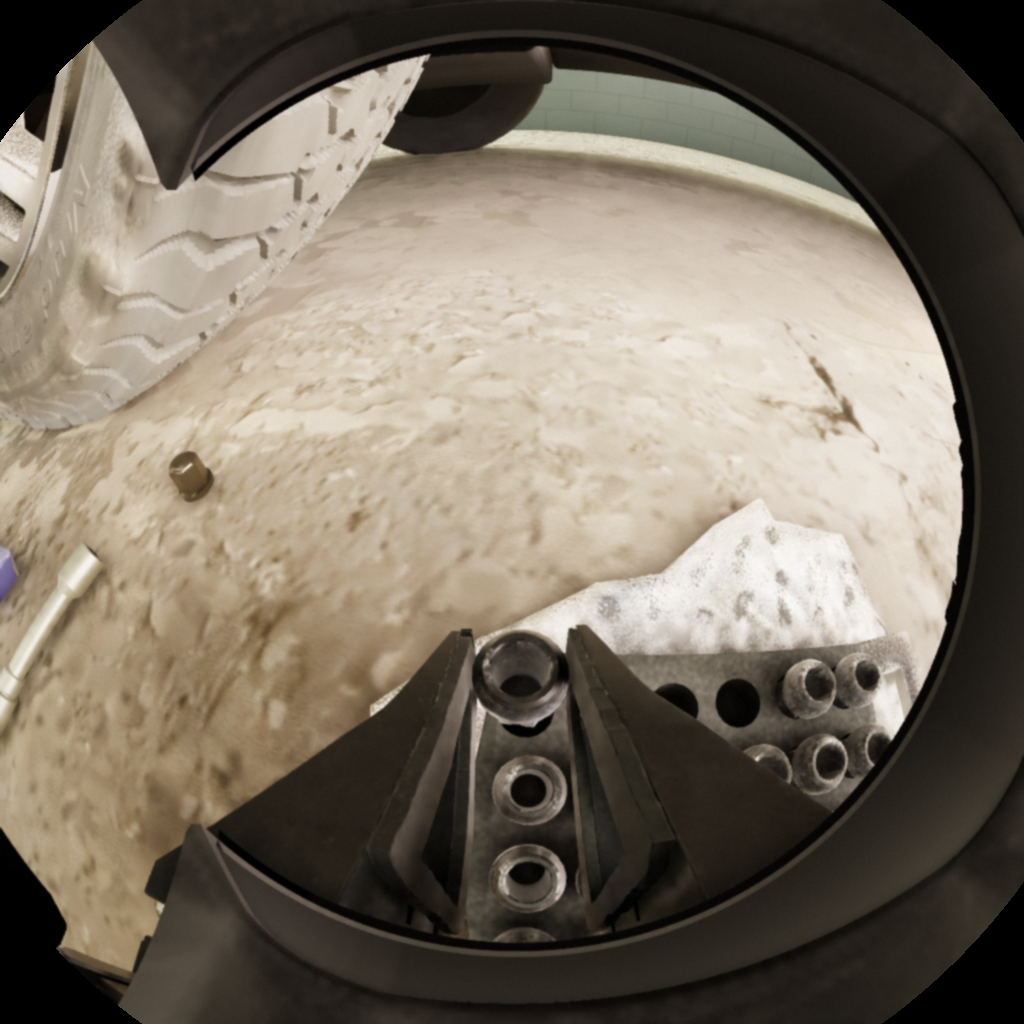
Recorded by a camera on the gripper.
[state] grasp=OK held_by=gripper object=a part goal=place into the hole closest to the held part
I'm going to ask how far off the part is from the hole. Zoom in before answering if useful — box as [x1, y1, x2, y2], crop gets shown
[470, 650, 590, 770]
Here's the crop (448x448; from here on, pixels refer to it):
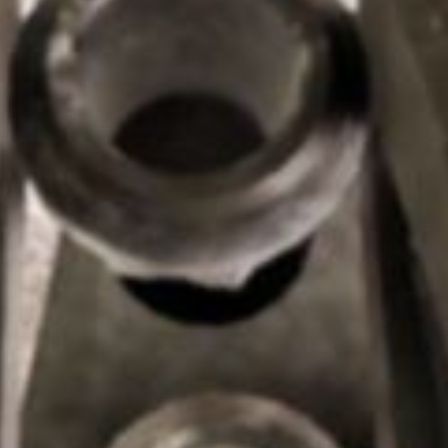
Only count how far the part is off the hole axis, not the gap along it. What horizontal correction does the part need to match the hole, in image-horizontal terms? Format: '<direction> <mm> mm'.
right 2 mm
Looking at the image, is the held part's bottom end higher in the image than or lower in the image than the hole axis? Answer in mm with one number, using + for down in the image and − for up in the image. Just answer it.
2
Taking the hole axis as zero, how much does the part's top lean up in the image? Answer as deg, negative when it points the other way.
1
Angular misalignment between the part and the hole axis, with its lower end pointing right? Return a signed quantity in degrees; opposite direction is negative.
1
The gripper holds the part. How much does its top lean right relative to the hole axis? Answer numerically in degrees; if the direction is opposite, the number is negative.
-1
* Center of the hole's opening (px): [207, 226]
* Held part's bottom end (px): [189, 182]
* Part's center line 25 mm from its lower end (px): [188, 82]
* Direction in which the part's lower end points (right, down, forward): [0.02, 0.62, 0.78]
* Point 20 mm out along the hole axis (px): [214, 176]
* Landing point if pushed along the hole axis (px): [184, 251]
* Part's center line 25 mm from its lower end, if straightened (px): [195, 88]
